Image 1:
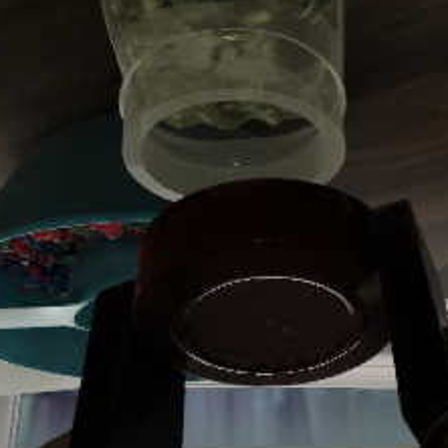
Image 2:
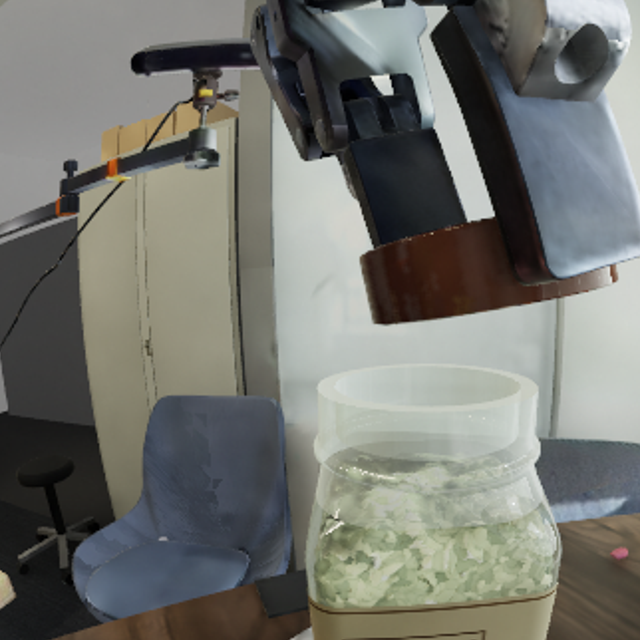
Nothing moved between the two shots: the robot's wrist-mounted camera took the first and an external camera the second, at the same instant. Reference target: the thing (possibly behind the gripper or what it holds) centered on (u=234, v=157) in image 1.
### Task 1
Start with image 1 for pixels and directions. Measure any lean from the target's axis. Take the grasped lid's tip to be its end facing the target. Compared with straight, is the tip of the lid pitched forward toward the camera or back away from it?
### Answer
The tip is pitched back away from the camera.
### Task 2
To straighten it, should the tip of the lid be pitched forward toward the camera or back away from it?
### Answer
The tip should be pitched forward toward the camera.
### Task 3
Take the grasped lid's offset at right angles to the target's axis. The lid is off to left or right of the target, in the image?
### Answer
Right
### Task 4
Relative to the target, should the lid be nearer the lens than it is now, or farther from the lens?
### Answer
Nearer
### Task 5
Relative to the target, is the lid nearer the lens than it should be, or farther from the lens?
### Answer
Farther
